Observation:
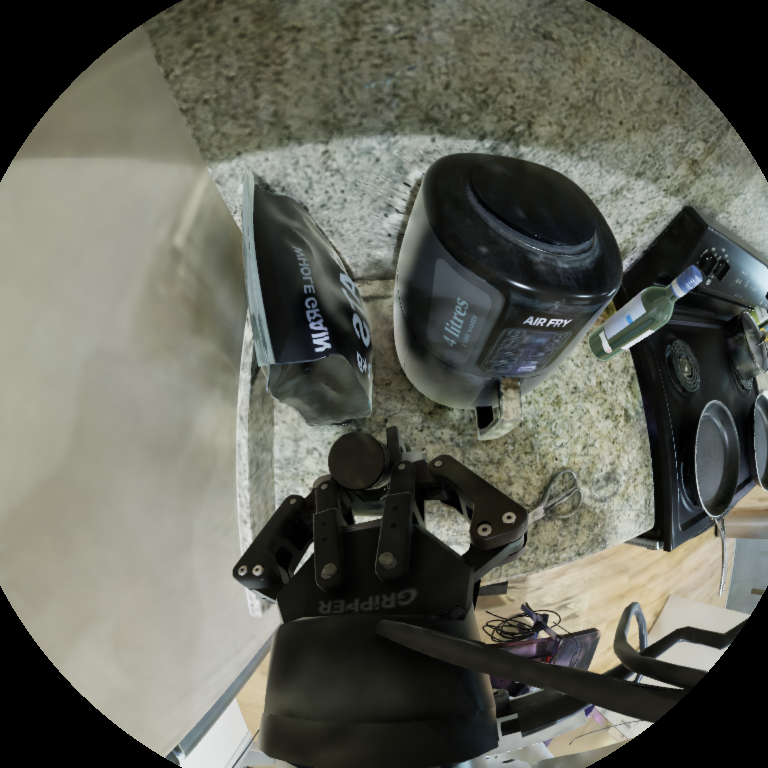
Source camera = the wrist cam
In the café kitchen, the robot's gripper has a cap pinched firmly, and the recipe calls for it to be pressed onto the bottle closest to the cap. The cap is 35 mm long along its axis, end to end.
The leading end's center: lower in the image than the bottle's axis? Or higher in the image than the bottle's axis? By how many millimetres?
higher, 13.0 mm
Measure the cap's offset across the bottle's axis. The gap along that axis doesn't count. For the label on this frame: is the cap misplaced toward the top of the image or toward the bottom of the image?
Top
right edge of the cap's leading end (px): (396, 464)
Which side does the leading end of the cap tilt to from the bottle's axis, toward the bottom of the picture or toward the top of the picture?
down
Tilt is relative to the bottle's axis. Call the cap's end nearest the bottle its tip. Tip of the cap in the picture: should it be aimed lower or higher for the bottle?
higher
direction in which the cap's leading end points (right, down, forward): [0.19, 0.31, 0.93]
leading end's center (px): (371, 464)
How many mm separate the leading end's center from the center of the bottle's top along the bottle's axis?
Unclear when looking along the axis: roughly 0 to 20 mm. A look from the side would settle it.
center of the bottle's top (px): (369, 483)
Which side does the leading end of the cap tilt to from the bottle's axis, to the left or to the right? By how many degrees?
right, 10°
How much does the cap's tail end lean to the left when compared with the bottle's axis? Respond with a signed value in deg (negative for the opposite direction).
+10
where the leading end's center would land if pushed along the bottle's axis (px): (373, 464)
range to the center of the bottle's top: 20.3 cm
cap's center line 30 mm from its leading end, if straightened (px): (368, 463)
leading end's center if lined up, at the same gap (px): (367, 485)
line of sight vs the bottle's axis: 5°
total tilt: 10°
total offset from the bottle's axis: 13.2 mm
